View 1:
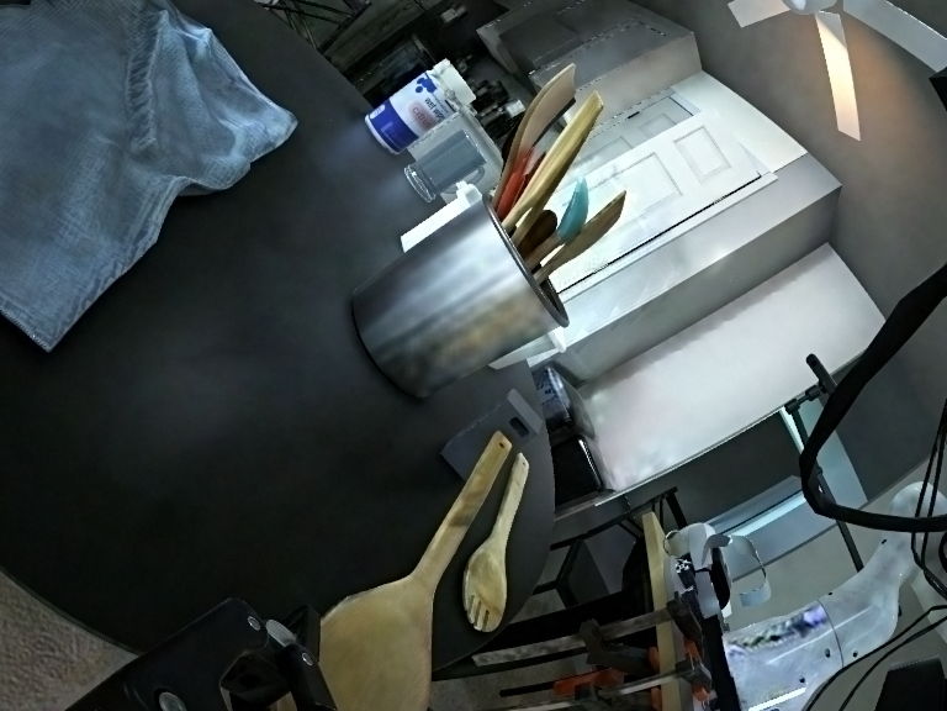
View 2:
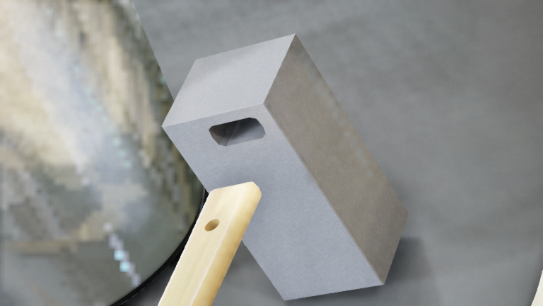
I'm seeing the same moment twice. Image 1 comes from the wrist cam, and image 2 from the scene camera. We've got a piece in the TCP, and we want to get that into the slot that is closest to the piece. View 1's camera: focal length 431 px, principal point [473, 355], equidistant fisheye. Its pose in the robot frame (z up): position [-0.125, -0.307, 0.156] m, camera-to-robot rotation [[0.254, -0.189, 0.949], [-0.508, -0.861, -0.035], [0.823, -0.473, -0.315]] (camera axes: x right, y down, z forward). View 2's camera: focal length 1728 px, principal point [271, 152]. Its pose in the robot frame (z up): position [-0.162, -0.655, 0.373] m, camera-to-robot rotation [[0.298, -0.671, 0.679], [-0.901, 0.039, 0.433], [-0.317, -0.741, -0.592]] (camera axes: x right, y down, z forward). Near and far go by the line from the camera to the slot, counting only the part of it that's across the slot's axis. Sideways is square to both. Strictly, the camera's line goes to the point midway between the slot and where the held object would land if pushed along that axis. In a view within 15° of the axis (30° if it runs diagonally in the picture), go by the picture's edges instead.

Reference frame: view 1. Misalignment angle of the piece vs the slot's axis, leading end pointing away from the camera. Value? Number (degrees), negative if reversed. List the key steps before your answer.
If it were straight, the piece would be seen about 25° from end-on
It's seen about 24° from end-on
Its back end leans 25 - 24 = 1° nearer to the camera, so its leading end points further from the camera
So: 1

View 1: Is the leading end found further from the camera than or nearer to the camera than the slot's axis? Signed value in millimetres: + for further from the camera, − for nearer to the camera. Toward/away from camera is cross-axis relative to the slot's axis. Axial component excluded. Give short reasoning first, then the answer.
View 1: leading end at [503, 439], slot at [519, 427]
View 2: leading end at [237, 190], slot at [237, 132]
Let g be the gap along the axis, d the offset away from view 1's camera, and s the offset to the right in view 1
s ≈ -8.0 mm
In view 1 it looks 15.1 mm out along the axis: 0.38 g + 0.93 d + 0.03 s = 15.1
In view 2 it looks 17.5 mm out along the axis: 0.73 g + 0.19 d - 0.65 s = 17.5
Solving: g = 14.1 mm, d = 10.8 mm
So: 10.8

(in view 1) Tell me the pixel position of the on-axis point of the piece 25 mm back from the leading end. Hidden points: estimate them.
[497, 450]

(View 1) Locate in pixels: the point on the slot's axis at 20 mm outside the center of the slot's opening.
[515, 435]

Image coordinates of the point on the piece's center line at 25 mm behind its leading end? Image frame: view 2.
[212, 243]

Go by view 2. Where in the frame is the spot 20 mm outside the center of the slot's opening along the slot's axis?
[218, 172]

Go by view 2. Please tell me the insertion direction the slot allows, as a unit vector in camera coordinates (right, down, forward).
[0.30, -0.67, 0.68]

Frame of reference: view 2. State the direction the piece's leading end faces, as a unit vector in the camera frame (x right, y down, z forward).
[0.31, -0.67, 0.68]

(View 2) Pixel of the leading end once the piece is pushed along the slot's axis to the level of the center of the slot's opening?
[250, 161]

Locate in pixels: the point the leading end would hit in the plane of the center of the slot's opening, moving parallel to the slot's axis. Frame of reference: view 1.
[506, 433]
